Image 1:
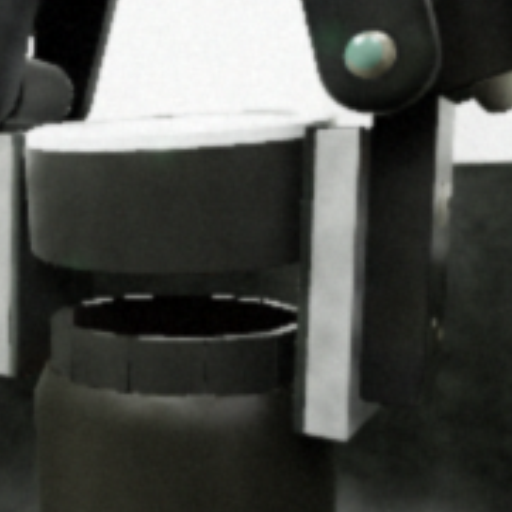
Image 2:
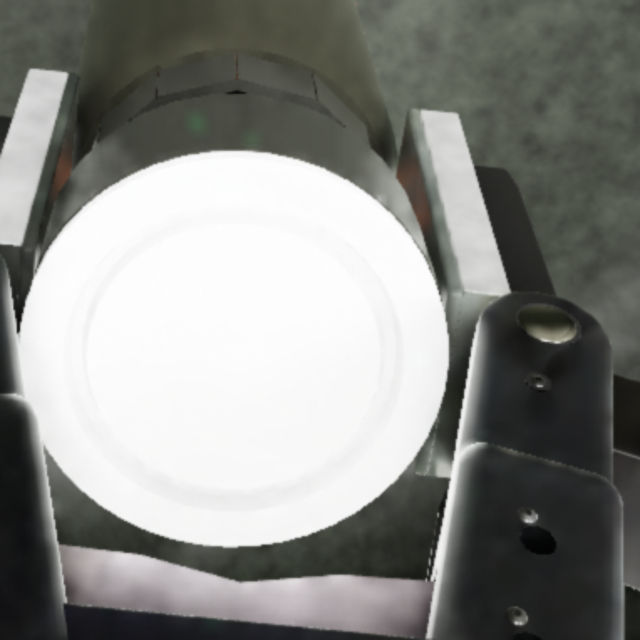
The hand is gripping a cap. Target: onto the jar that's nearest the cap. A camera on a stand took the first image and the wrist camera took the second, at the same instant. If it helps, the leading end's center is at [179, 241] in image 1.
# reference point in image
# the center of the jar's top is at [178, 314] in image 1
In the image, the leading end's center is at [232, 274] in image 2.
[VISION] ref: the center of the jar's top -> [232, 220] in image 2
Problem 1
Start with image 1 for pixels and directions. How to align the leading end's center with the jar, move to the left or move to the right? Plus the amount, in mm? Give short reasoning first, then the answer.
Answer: Leading end at [179, 241], jar at [178, 314]
Gap along the axis ≈ 10.3 mm
Pushed straight on, it lands at [180, 314]
Its miss has a component of 2.6 px to the right
Scale that way ≈ 7.28 px/mm
Offset = 2.6 / 7.28 = 0.4 mm
Answer: 0.4 mm left
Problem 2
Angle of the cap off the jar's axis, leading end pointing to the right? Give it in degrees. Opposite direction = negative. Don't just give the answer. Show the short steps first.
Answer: Leading end at [179, 241]
10 mm back along its center line: [176, 170]
If it were straight, that would be at [178, 170]
The difference has a component of 1.2 px to the left
At about 7.41 px/mm, that's 1.2 / 7.41 = 0.2 mm
Its rear end leans asin(0.2 / 10) = 1° that way, so its leading end points to the right
Answer: +1
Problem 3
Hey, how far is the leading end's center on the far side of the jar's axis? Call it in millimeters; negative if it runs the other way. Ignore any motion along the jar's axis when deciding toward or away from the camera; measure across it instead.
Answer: +0.1
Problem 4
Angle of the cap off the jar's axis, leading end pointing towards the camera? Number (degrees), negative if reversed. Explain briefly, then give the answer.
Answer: If it were straight, the cap would be seen about 85° from end-on
It's seen about 79° from end-on
Its rear end leans 85 - 79 = 6° nearer to the camera, so its leading end points further from the camera
Answer: -6
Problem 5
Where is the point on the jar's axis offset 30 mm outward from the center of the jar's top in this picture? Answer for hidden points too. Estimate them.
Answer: [174, 100]
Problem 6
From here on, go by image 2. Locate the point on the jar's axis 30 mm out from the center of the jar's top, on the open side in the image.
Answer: [240, 394]
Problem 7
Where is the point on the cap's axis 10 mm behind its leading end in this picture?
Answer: [232, 323]
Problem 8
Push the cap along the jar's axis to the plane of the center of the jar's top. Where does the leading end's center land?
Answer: [229, 222]
